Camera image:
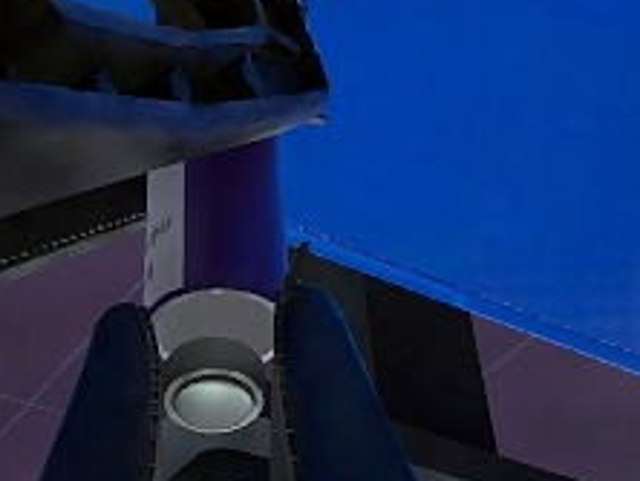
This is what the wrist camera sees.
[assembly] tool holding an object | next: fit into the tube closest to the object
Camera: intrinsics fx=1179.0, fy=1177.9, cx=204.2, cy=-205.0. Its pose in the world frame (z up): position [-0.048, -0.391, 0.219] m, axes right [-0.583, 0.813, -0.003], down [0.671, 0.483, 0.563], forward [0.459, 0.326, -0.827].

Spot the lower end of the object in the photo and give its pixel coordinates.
(213, 368)
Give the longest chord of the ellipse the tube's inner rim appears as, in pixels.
125
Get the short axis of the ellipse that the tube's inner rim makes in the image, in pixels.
72
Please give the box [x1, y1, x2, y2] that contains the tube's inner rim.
[156, 294, 280, 365]
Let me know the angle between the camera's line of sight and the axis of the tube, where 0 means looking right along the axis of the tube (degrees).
59
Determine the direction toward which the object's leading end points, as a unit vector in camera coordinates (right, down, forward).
[-0.01, -0.47, 0.88]
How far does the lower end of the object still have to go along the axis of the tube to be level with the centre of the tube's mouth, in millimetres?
2 mm
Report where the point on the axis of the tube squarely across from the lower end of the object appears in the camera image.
(218, 357)
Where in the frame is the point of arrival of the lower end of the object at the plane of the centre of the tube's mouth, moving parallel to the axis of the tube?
(213, 342)
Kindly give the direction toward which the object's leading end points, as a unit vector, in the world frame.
[0.09, 0.06, -0.99]
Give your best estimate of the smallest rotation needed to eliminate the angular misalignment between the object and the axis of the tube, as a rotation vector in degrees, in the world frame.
[-3, 5, 0]
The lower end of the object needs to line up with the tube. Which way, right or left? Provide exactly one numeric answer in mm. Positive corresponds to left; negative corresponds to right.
0
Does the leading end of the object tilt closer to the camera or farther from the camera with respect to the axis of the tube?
farther
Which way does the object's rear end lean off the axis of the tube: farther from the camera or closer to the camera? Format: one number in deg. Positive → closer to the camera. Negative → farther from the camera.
6
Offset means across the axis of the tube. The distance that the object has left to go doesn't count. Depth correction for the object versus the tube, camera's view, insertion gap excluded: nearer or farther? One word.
nearer
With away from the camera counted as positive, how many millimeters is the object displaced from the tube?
2 mm
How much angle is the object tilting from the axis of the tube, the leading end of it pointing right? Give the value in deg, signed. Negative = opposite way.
-1
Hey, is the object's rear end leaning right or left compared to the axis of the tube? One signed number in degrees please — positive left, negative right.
-1
